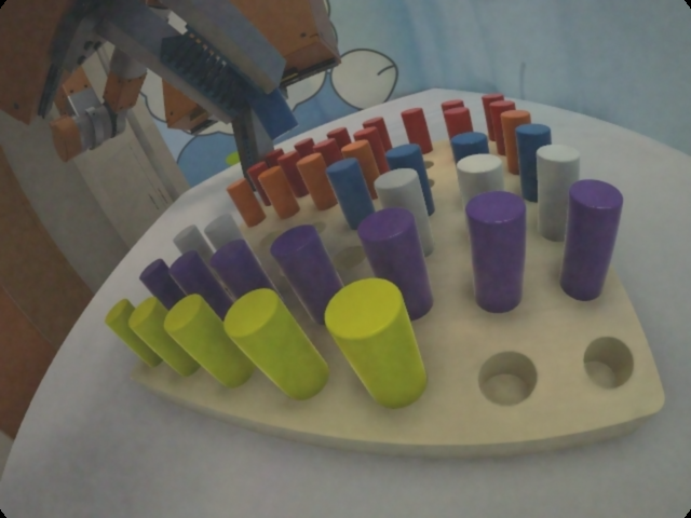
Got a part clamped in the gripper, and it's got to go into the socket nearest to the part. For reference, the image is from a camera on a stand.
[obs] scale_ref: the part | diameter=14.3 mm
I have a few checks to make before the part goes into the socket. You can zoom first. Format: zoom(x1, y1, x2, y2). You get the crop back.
zoom(190, 70, 410, 290)
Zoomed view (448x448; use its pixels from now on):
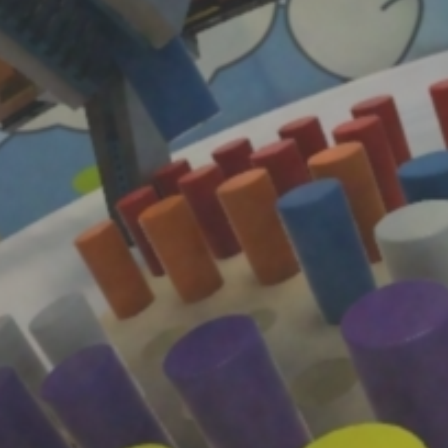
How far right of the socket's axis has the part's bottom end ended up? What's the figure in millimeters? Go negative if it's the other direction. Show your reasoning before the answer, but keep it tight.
Leading end at [194, 127], socket at [250, 325]
Gap along the axis ≈ 48.5 mm
Pushed straight in, it lands at [277, 309]
Its miss has a component of 31.4 px right
Scale that way ≈ 4.09 px/mm
Offset = 31.4 / 4.09 = 7.7 mm
So: 7.7
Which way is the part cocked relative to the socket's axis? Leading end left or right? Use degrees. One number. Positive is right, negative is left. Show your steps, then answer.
Leading end at [194, 127]
20 mm back along its center line: [149, 51]
If it were straight, that would be at [157, 46]
The difference has a component of 9.4 px left
At about 4.74 px/mm, that's 9.4 / 4.74 = 2.0 mm
Its rear end leans asin(2.0 / 20) = 6° that way, so its leading end points right
So: 6
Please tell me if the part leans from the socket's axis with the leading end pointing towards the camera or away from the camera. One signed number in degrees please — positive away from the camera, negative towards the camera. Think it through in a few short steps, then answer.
If it were straight, the part would be seen about 83° from end-on
It's seen about 92° from end-on
Its rear end leans 92 - 83 = 9° away from the camera, so its leading end points towards the camera
So: -9
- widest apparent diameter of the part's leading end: 66 px
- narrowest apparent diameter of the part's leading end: 2 px
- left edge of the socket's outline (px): [224, 337]
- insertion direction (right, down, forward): [0.34, 0.76, 0.55]
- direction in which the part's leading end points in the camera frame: [0.46, 0.77, 0.43]
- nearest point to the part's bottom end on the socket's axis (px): [162, 143]
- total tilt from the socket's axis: 10°
